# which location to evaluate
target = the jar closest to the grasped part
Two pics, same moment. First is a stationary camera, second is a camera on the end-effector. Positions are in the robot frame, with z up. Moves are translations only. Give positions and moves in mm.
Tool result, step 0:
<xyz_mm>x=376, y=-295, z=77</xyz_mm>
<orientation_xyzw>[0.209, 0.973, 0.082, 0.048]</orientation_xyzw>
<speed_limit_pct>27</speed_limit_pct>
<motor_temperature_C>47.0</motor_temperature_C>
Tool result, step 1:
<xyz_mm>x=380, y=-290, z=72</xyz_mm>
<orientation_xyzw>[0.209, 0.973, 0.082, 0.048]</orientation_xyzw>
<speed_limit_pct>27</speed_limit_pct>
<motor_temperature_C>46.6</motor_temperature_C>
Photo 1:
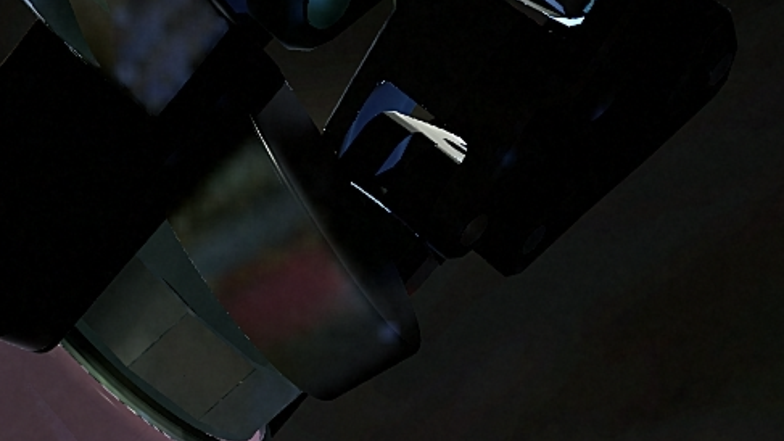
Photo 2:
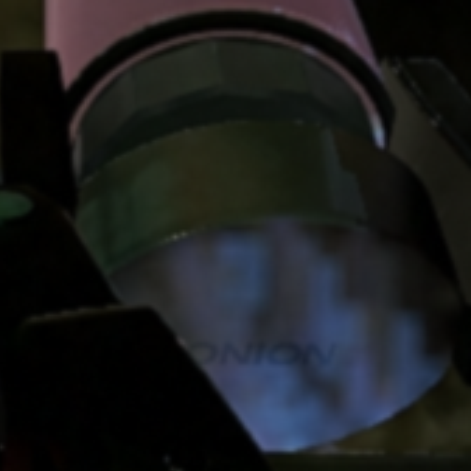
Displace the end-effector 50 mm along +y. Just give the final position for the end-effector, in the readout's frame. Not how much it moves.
x=380, y=-240, z=72
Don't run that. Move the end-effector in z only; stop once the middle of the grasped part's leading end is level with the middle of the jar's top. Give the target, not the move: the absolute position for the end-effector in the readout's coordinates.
x=380, y=-290, z=67
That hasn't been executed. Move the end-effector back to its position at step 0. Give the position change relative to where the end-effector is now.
x=-4, y=-5, z=5
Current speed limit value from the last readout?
27%
